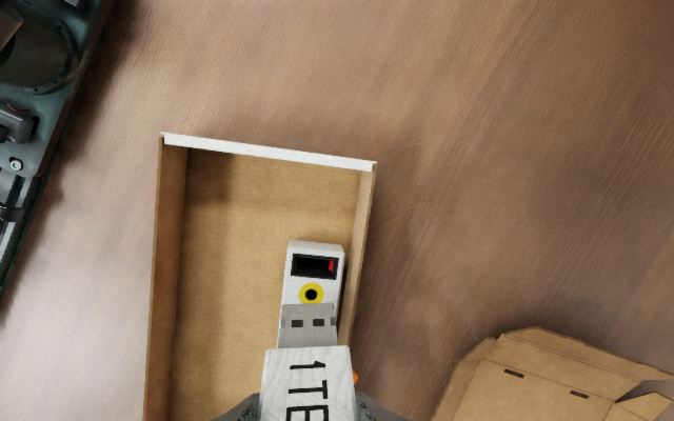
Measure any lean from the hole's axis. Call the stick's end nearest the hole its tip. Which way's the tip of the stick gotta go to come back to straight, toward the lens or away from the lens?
Away
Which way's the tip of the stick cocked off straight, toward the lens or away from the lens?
Toward
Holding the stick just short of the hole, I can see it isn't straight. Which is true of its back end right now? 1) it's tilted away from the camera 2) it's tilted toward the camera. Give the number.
1
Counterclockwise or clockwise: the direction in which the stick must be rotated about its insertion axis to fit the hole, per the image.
clockwise
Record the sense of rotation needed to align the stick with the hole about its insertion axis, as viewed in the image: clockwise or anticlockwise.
clockwise
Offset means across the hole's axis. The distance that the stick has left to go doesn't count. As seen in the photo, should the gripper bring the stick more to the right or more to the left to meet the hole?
It should bring it more to the right.
